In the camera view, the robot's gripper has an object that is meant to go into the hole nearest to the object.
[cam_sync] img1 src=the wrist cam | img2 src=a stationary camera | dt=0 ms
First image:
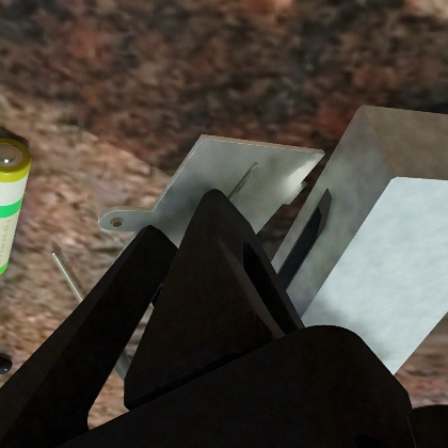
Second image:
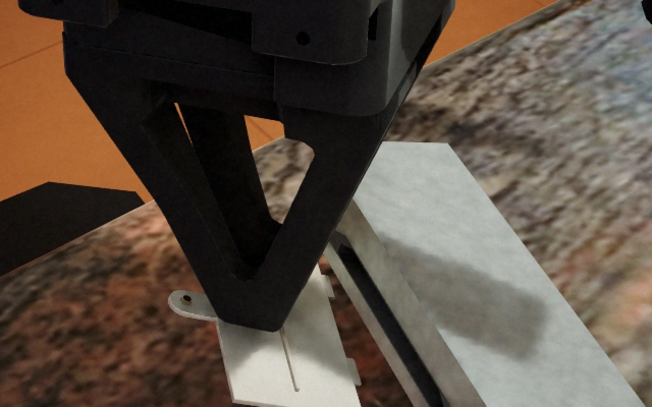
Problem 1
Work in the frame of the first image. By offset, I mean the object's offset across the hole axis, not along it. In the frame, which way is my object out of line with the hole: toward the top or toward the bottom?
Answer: top
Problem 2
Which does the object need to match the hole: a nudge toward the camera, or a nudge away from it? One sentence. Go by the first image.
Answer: It needs a nudge away from the camera.
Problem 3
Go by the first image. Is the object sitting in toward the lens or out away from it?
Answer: in
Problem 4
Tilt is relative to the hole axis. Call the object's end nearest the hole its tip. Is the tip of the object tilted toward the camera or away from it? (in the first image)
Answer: away
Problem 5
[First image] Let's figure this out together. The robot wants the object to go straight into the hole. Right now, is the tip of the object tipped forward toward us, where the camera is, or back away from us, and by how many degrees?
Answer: Back away from us, 10 degrees.
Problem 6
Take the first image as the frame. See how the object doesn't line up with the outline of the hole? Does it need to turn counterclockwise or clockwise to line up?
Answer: counterclockwise
